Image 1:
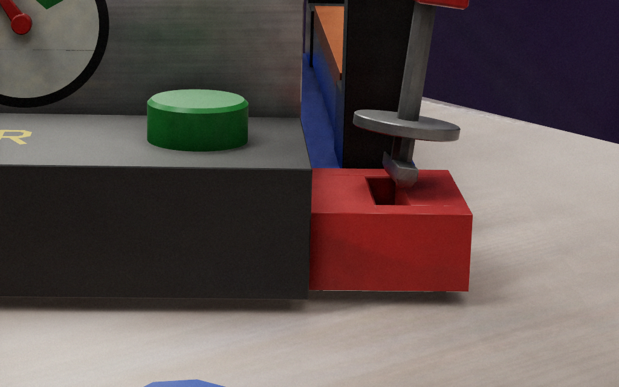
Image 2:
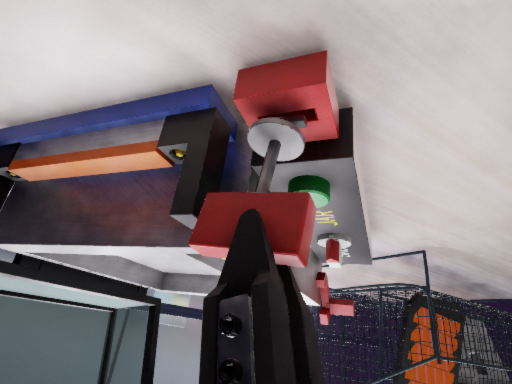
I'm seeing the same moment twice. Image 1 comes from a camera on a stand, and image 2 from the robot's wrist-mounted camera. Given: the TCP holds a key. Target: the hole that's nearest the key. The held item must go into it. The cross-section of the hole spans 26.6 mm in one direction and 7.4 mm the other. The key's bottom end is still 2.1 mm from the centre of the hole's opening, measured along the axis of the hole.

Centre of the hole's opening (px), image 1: [386, 189]
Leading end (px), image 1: [397, 179]
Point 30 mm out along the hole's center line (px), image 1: [391, 68]
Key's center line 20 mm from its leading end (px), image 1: [410, 99]
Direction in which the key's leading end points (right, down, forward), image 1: [-0.15, 0.98, 0.17]
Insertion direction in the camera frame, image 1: [-0.03, 0.97, 0.26]
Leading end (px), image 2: [282, 119]
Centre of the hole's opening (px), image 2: [287, 118]
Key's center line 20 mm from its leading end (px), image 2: [272, 152]
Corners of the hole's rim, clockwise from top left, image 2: [258, 117], [314, 108], [317, 119], [263, 127]
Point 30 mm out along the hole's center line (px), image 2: [282, 173]
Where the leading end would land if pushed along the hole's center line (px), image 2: [282, 115]
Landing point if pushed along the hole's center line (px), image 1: [397, 188]
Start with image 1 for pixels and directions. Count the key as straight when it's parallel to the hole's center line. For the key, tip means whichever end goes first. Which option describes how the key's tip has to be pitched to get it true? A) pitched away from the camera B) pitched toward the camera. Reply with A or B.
A
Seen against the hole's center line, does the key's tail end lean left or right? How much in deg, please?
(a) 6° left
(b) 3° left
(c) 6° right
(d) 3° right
c
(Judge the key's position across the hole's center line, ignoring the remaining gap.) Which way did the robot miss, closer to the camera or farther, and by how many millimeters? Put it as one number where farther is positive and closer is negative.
+2.1 mm
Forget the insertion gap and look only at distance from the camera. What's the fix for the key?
Move it toward the camera.
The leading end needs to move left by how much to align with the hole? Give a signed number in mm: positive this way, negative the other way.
2.6
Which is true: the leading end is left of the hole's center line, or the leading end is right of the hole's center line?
Right
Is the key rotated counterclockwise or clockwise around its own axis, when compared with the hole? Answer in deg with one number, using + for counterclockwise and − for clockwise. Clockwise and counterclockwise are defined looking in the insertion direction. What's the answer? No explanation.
2
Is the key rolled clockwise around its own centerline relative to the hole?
No
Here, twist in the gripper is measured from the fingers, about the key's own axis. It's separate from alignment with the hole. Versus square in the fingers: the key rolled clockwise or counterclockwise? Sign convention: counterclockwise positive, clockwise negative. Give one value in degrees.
-6
